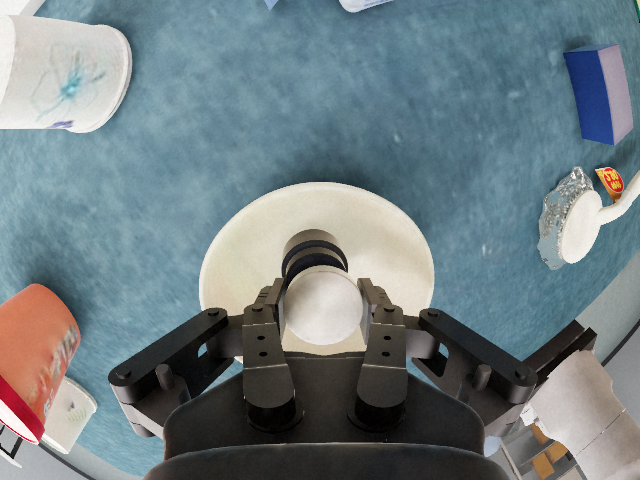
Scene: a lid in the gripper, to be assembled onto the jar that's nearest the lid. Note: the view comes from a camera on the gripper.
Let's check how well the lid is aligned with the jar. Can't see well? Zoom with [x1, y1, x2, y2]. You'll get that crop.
[260, 220, 390, 350]
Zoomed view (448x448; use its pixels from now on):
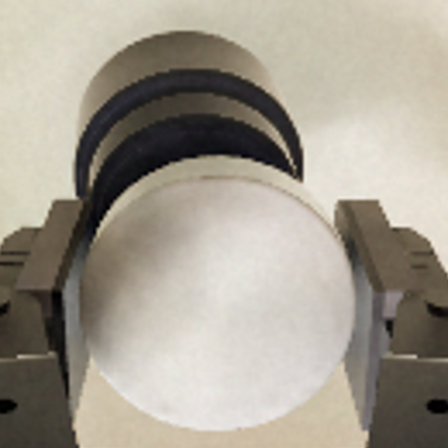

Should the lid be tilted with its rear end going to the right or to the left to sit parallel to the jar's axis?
Right

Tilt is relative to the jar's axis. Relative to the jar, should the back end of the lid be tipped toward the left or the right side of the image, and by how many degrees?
Toward the right side, 3 degrees

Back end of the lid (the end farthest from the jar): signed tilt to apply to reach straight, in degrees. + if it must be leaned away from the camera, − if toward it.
16°

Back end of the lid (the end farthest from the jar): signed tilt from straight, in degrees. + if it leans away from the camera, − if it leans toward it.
-16°

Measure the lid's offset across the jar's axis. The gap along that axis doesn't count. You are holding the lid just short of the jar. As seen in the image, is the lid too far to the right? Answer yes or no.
Yes

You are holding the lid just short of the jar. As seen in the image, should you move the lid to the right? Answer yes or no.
No

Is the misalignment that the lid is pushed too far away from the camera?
Yes

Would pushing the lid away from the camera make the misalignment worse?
Yes

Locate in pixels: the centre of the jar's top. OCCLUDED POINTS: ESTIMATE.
(196, 216)

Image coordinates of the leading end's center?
(217, 280)

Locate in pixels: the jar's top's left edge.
(91, 234)

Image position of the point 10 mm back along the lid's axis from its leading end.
(217, 304)

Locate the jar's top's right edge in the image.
(301, 197)

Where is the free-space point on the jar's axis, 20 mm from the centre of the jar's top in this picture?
(209, 290)

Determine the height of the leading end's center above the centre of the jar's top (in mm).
9.7 mm

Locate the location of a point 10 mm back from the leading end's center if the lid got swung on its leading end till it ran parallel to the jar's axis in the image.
(224, 320)

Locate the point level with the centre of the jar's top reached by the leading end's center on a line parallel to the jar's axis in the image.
(210, 246)

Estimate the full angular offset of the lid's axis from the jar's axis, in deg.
16 deg
